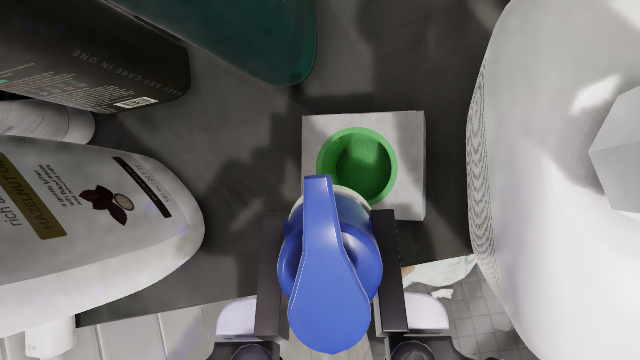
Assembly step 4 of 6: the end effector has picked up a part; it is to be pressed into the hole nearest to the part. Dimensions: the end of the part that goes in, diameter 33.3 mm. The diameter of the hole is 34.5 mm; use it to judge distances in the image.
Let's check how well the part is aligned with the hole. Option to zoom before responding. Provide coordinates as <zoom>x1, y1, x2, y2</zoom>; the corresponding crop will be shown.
<zoom>170, 80, 450, 360</zoom>
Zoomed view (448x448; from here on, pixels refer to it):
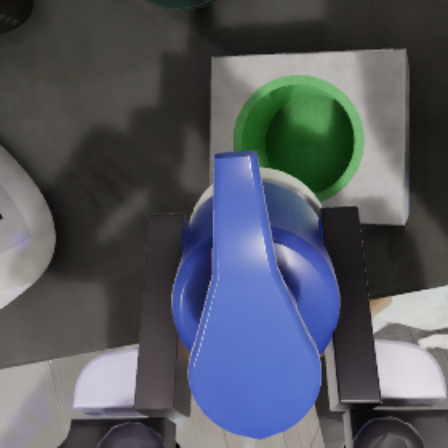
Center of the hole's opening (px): (296, 140)
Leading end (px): (259, 231)
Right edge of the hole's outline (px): (354, 139)
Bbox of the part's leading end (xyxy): [191, 166, 327, 292]
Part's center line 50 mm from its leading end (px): (258, 338)
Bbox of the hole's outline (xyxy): [241, 84, 354, 196]
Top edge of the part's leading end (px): (259, 165)
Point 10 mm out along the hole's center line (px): (289, 139)
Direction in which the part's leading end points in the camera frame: [0.03, -0.24, 0.97]
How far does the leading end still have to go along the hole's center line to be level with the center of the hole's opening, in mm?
Unclear when looking along the axis: about 30 to 50 mm. A side view would settle it.
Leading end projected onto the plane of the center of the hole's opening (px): (293, 218)
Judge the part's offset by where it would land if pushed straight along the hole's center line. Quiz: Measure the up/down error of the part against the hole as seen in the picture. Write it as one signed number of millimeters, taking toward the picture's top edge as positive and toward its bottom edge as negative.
-23.6 mm
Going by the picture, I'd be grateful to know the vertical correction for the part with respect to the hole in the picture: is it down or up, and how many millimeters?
Up, 23.6 mm
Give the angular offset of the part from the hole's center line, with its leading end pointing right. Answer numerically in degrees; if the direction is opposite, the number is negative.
-14
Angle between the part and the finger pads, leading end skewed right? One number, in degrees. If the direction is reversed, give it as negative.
0
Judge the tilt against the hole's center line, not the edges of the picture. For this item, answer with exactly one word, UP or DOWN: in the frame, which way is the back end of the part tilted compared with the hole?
DOWN
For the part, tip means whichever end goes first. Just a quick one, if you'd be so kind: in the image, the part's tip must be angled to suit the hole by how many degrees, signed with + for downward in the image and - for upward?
+14°
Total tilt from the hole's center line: 21 deg
